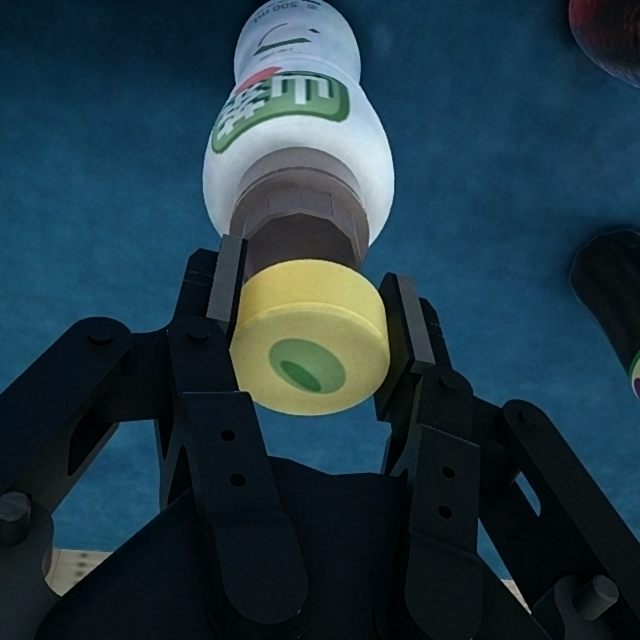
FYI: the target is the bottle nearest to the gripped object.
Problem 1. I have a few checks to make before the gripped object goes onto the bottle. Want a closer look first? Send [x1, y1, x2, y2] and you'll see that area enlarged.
[130, 150, 410, 430]
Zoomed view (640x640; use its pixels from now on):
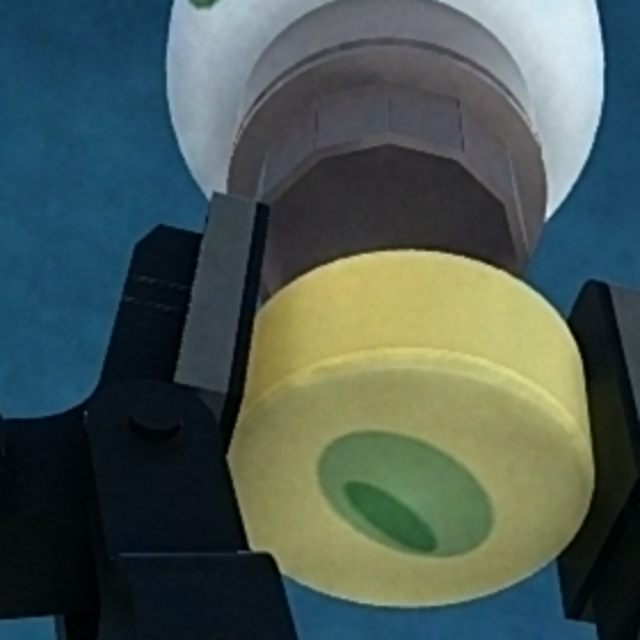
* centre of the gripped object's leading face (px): (408, 380)
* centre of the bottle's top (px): (387, 260)
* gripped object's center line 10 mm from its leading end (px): (407, 443)
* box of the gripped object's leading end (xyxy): [234, 243, 581, 497]
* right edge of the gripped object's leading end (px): (582, 380)
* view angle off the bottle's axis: 31°
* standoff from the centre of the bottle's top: 16.7 mm
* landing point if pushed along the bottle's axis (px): (406, 302)
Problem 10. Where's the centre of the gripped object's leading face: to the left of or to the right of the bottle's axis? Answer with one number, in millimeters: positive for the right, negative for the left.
2.2
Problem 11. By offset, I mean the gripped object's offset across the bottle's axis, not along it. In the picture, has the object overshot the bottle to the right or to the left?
It has overshot to the right.
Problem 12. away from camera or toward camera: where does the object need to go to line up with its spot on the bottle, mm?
toward camera, 6.1 mm
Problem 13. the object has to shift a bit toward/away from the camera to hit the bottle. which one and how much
toward, 6.1 mm
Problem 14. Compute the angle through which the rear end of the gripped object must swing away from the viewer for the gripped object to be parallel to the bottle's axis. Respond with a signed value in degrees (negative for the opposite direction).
-8
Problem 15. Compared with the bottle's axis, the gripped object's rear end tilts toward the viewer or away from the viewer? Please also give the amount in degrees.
8° away
